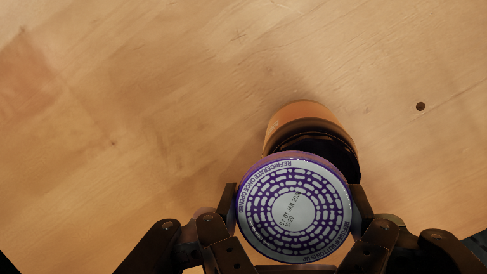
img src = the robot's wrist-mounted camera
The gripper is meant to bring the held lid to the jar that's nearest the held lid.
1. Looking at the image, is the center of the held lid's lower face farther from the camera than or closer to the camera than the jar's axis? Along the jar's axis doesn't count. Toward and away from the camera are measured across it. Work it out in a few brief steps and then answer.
Leading end at x=292, y=205, jar at x=313, y=182
Gap along the axis ≈ 23.7 mm
Pushed straight on, it lands at x=291, y=188
Its miss has a component of 4.0 px farther from the camera
Scale that way ≈ 1.43 px/mm
Offset = 4.0 / 1.43 = 2.8 mm
Answer: farther
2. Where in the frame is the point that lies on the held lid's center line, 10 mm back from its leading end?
x=293, y=213
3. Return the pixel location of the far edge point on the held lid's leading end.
x=300, y=256
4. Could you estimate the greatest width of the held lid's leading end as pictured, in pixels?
117 px
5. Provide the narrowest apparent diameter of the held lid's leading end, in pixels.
105 px
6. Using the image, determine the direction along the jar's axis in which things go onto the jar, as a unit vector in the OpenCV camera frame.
[0.12, -0.26, 0.96]
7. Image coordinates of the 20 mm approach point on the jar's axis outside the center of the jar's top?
x=316, y=195
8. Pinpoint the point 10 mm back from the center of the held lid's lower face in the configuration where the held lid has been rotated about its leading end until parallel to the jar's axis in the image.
x=293, y=214
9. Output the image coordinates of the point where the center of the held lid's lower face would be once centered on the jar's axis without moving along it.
x=316, y=198
